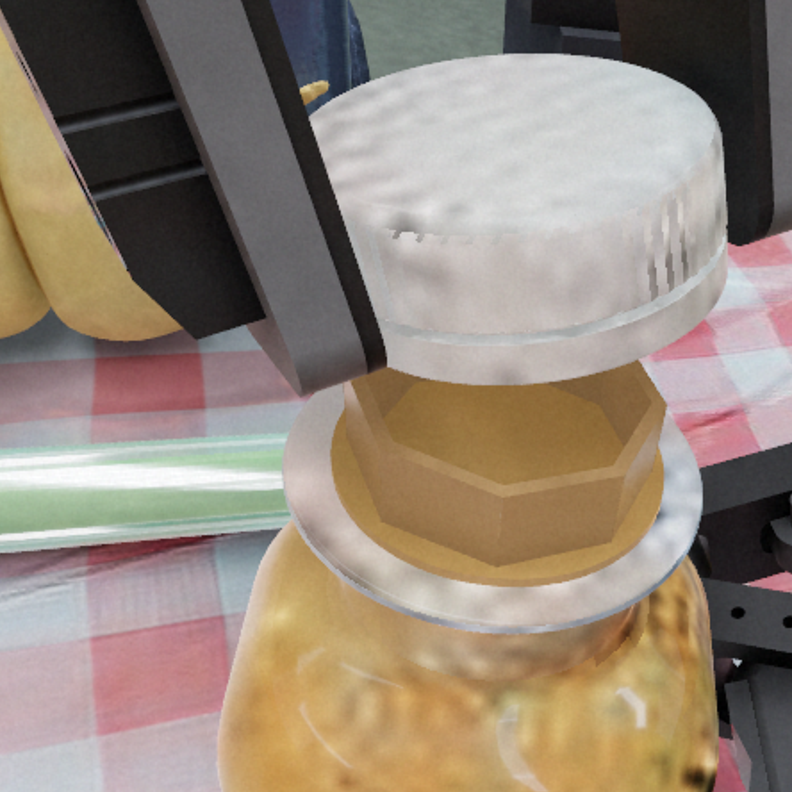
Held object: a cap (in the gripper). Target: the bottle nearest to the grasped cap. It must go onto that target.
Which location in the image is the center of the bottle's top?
[510, 383]
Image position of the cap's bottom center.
[532, 275]
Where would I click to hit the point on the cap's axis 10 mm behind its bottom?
[512, 165]
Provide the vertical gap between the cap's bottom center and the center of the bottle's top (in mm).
10.3 mm
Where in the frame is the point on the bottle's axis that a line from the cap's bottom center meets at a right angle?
[517, 292]
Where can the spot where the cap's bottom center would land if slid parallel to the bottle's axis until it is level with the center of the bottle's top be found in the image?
[524, 365]
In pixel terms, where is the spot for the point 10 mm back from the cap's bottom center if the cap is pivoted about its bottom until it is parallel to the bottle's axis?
[540, 173]
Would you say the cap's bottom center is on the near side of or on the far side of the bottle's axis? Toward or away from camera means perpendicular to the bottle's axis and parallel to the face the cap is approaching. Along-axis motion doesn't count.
Far side
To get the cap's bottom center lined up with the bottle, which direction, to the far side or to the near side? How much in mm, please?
Near side, 3.0 mm
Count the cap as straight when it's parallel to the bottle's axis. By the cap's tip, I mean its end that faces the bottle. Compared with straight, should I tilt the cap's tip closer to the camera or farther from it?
Farther from the camera.
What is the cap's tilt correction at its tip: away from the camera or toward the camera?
The tip needs 6.0° away from the camera.
